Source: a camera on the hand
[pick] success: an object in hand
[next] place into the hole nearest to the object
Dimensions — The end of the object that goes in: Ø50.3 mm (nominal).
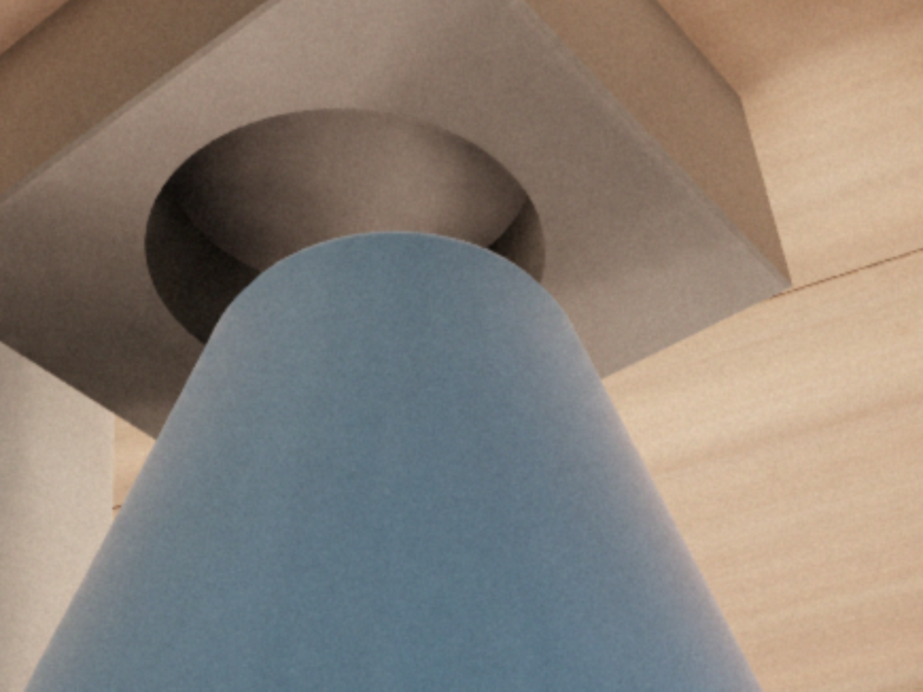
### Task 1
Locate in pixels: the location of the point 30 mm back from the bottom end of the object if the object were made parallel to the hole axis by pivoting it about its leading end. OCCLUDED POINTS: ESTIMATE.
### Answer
[392, 595]

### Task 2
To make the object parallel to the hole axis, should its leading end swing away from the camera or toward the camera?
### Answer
toward

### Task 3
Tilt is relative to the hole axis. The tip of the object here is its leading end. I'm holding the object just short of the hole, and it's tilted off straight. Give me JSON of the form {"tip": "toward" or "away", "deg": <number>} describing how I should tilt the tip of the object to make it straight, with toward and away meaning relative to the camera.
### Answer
{"tip": "toward", "deg": 5}

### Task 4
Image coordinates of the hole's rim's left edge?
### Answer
[145, 256]

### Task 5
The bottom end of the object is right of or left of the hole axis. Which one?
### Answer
right

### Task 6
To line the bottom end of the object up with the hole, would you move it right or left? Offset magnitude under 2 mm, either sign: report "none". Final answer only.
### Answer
left

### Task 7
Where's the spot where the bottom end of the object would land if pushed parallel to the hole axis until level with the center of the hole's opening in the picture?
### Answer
[395, 244]

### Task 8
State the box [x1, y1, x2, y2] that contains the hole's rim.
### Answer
[145, 108, 544, 387]

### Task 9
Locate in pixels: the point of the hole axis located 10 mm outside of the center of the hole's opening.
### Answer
[343, 320]

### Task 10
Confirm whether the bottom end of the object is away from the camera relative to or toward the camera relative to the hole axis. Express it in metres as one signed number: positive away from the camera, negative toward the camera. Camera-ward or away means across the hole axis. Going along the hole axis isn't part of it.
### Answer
-0.003

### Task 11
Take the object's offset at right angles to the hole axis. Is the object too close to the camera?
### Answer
Yes.

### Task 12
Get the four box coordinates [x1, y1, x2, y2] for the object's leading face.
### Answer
[215, 224, 574, 481]

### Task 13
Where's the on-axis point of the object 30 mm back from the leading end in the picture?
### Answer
[394, 579]

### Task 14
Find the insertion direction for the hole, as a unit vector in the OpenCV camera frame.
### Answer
[0.00, -0.68, 0.73]

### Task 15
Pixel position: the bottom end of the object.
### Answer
[394, 362]

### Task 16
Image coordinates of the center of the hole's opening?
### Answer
[345, 261]

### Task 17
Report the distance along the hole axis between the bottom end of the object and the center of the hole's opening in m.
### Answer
0.019 m
